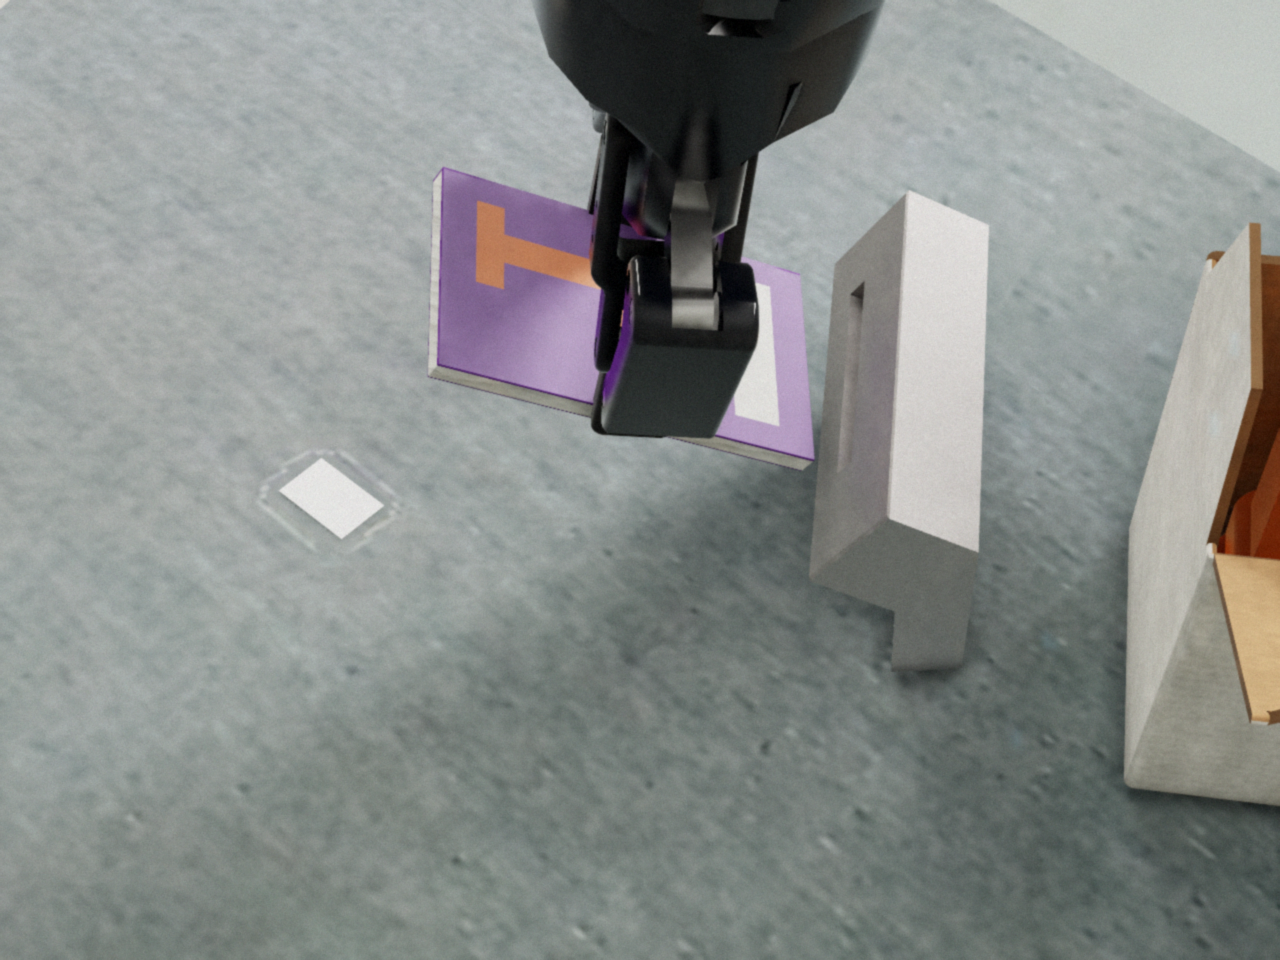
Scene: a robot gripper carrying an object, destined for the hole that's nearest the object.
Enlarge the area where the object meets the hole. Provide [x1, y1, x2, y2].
[340, 0, 1050, 710]
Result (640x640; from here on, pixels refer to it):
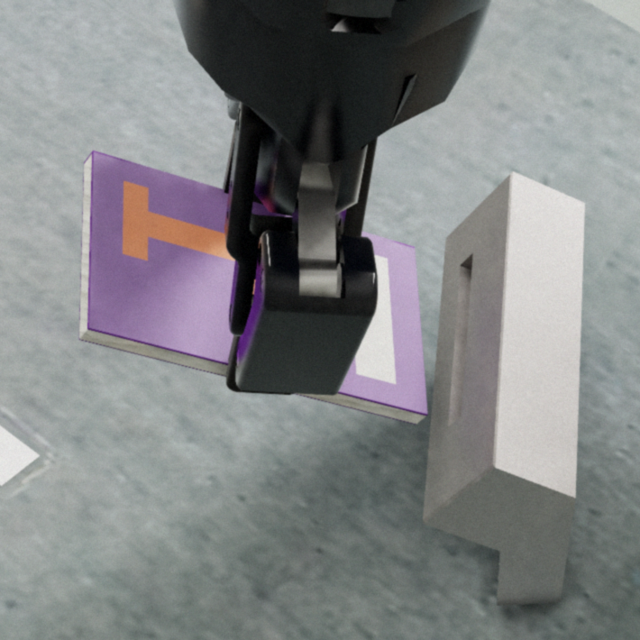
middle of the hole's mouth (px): [460, 337]
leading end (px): [415, 333]
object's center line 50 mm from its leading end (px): [275, 295]
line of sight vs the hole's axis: 66.8 deg
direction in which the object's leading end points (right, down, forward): [0.88, 0.21, 0.43]
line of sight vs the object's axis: 61.1 deg
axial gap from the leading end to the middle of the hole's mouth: 13.5 mm
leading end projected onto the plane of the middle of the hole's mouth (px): [452, 348]
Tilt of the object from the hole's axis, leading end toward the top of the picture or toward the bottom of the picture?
up
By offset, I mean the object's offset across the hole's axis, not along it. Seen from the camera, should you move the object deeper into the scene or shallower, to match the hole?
Shallower
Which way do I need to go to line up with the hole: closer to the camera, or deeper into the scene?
Closer to the camera.
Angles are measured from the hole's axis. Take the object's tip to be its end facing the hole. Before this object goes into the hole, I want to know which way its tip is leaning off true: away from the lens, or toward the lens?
Away from the lens
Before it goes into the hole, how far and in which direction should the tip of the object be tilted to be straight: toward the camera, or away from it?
7.2° toward the camera
